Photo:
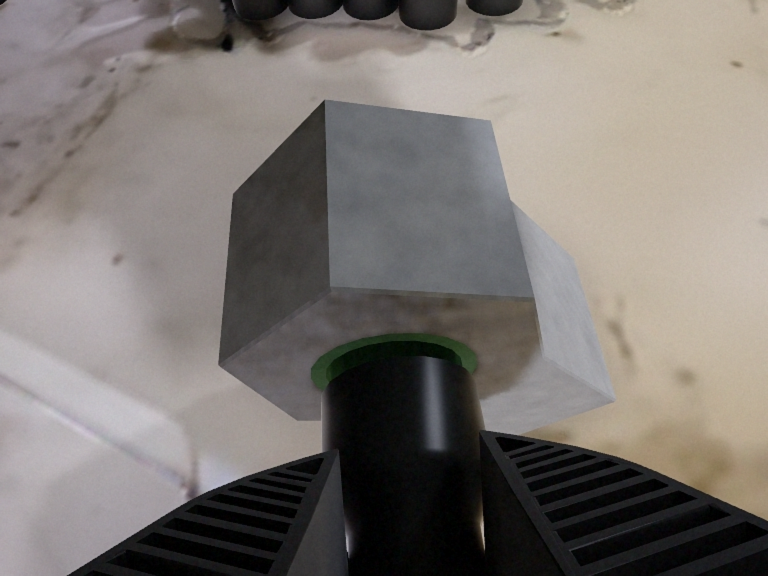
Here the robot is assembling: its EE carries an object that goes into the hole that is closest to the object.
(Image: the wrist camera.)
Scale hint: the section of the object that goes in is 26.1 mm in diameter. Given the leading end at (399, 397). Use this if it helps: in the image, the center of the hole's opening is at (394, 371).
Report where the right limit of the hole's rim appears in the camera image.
(462, 365)

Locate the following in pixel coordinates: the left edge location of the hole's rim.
(325, 377)

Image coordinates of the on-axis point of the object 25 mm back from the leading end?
(416, 556)

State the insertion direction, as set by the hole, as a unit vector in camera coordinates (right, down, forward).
[-0.07, -0.85, 0.53]

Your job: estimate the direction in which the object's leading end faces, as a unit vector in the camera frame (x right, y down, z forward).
[-0.08, -0.78, 0.62]

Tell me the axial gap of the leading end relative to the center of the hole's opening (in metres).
0.0104 m

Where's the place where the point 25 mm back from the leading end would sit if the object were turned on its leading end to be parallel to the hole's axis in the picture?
(414, 560)

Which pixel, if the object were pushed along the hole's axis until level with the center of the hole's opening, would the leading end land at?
(394, 342)

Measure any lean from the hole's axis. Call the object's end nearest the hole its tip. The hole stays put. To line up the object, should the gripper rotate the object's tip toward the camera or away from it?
Rotate the tip 6° toward the camera.

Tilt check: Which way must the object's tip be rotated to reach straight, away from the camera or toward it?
The tip must be rotated 6° toward the camera.

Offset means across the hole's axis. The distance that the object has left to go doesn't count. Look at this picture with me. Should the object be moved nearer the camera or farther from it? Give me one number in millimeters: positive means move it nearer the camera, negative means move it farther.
-13.1 mm
